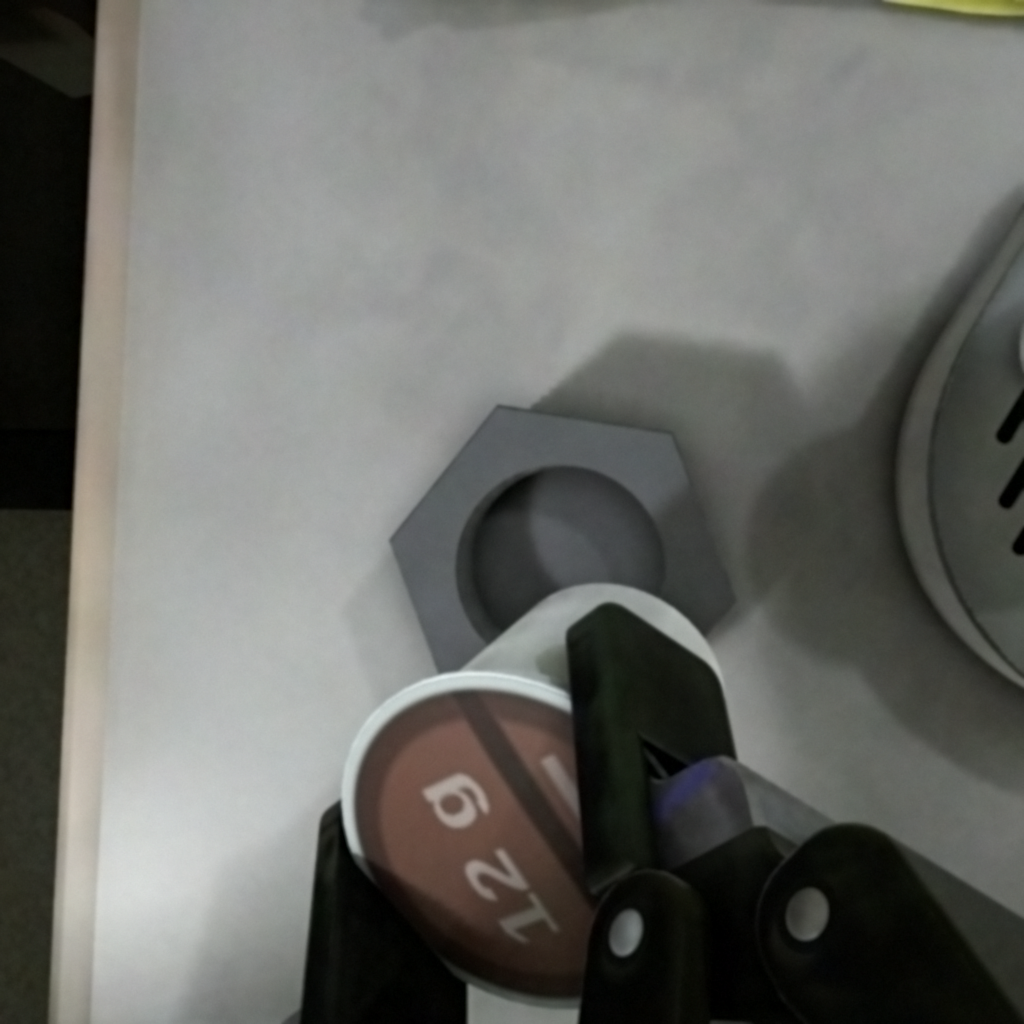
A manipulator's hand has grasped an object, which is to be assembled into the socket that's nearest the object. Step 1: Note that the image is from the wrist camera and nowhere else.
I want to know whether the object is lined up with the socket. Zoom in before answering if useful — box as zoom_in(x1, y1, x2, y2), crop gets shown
zoom_in(310, 370, 930, 990)
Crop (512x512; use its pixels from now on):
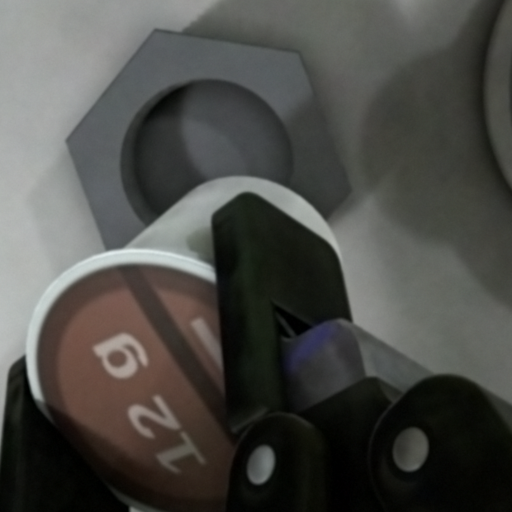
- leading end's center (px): (251, 260)
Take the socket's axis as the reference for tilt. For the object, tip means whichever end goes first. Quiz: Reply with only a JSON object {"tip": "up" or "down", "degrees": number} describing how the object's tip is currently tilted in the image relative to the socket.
{"tip": "up", "degrees": 17.0}
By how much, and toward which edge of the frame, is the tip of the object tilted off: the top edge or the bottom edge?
17.0° toward the top edge
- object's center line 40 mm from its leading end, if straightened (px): (240, 307)
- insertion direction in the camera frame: [0.13, -0.02, 0.99]
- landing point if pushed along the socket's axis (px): (257, 237)
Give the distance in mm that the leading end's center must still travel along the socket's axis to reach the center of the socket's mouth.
Hard to tell when looking along the axis: probably 12 to 34 mm. A look from the side would help.
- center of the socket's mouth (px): (205, 165)
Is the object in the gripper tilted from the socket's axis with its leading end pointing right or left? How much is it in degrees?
right, 14.2 degrees
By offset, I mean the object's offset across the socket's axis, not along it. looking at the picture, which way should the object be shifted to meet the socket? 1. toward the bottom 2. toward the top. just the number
2
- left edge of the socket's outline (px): (119, 164)
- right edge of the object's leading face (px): (344, 273)
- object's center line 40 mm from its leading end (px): (178, 375)
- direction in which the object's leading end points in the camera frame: [0.37, -0.31, 0.88]
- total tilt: 22.4 degrees
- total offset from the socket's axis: 20.0 mm
